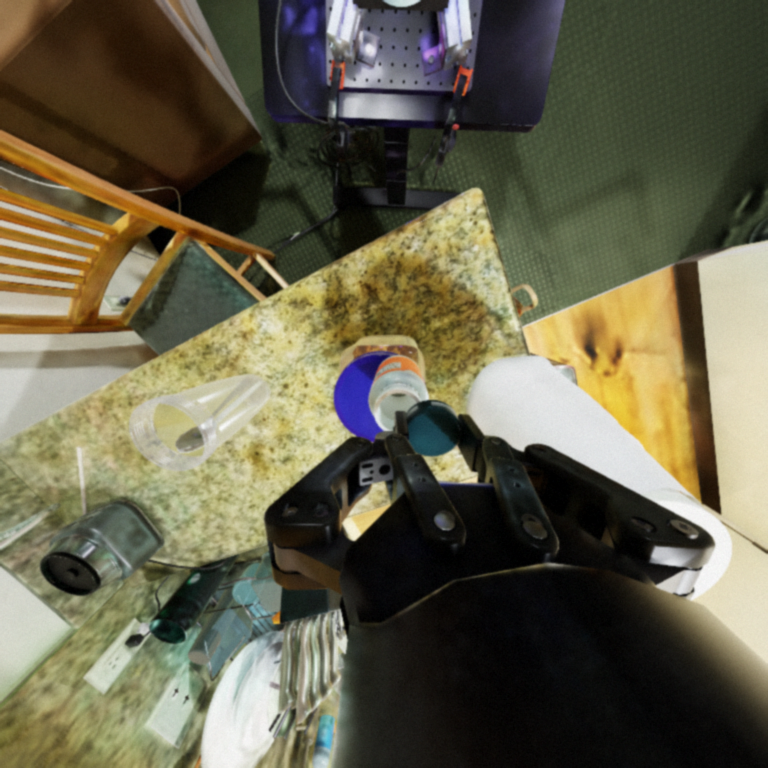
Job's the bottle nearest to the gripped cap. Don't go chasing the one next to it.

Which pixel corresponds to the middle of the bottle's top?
(398, 413)
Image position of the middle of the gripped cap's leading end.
(430, 423)
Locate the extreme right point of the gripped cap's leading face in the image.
(457, 419)
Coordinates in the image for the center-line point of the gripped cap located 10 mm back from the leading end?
(432, 431)
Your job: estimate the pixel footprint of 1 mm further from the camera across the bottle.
1.3
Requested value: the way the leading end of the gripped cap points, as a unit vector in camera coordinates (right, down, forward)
[0.04, -0.42, 0.91]
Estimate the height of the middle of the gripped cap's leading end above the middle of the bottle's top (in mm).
5.1 mm
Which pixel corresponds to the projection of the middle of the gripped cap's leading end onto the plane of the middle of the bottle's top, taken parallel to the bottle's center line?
(429, 420)
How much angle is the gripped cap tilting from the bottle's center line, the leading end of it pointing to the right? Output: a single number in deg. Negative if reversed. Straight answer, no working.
0
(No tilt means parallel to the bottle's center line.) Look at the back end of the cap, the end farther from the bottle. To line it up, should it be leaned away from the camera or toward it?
Toward it
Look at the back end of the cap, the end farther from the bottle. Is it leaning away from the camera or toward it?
Away
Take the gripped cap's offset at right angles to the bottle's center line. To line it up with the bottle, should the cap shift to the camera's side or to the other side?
the camera's side
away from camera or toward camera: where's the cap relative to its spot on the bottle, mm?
away from camera, 8.6 mm
